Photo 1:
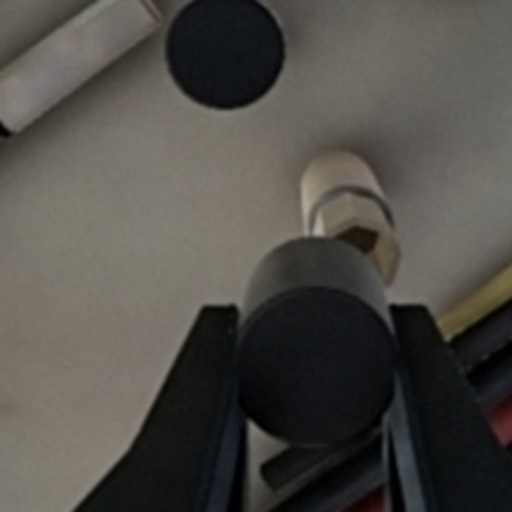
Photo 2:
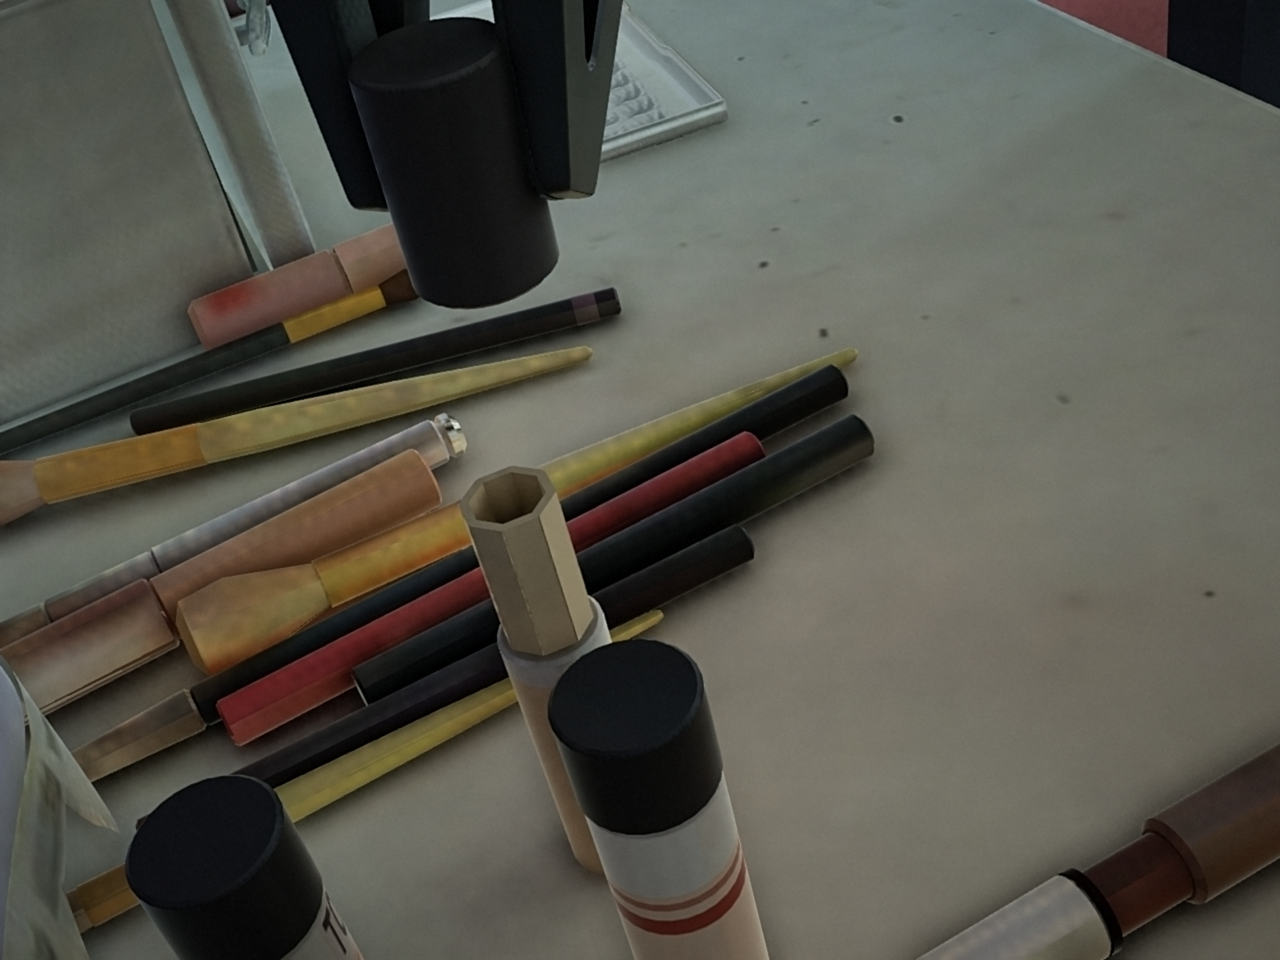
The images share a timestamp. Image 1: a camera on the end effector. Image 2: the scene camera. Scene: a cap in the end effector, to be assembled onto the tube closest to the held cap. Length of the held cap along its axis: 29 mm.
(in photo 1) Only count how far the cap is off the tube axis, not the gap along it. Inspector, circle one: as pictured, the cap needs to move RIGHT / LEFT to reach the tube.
Right

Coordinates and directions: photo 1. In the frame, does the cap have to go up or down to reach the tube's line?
It has to go down in the frame.
